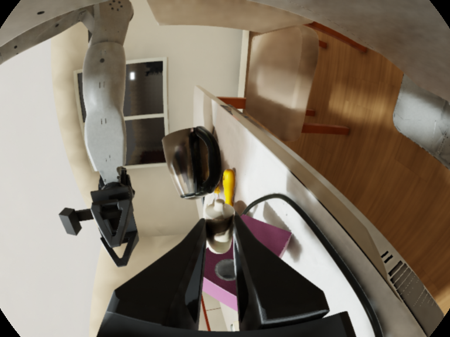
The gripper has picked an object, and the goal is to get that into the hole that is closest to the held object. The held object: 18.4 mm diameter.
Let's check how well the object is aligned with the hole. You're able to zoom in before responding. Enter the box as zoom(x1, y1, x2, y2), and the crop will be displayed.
zoom(170, 170, 290, 290)
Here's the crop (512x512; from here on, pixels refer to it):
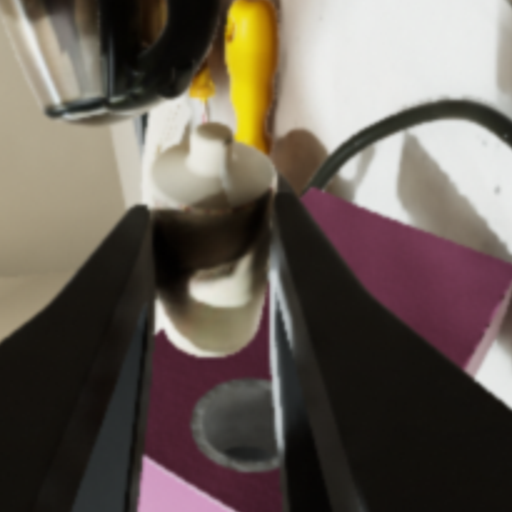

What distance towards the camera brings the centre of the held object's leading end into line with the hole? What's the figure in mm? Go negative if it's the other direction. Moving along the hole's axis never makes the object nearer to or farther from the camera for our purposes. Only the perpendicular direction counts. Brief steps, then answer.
Leading end at (210, 324), hole at (251, 423)
Gap along the axis ≈ 33.6 mm
Pushed straight in, it lands at (209, 436)
Its miss has a component of 14.8 px nearer to the camera
Scale that way ≈ 4.01 px/mm
Offset = 14.8 / 4.01 = 3.7 mm
Answer: -3.7

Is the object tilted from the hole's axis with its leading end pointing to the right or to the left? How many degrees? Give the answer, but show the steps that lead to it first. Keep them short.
Leading end at (210, 324)
30 mm back along its center line: (212, 182)
If it were straight, that would be at (212, 182)
The difference has a component of 0.4 px to the left
At about 7.04 px/mm, that's 0.4 / 7.04 = 0.1 mm
Its rear end leans asin(0.1 / 30) = 0° that way
Answer: 0°

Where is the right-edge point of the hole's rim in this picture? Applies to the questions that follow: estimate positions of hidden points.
(300, 424)

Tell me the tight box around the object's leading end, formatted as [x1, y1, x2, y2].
[162, 291, 258, 360]

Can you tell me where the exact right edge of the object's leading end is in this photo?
(258, 326)

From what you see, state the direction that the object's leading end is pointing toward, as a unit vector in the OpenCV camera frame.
[-0.03, 0.92, 0.39]

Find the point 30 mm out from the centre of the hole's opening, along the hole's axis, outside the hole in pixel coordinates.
(258, 324)

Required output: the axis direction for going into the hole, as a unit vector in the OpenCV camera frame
[-0.03, 0.92, 0.39]
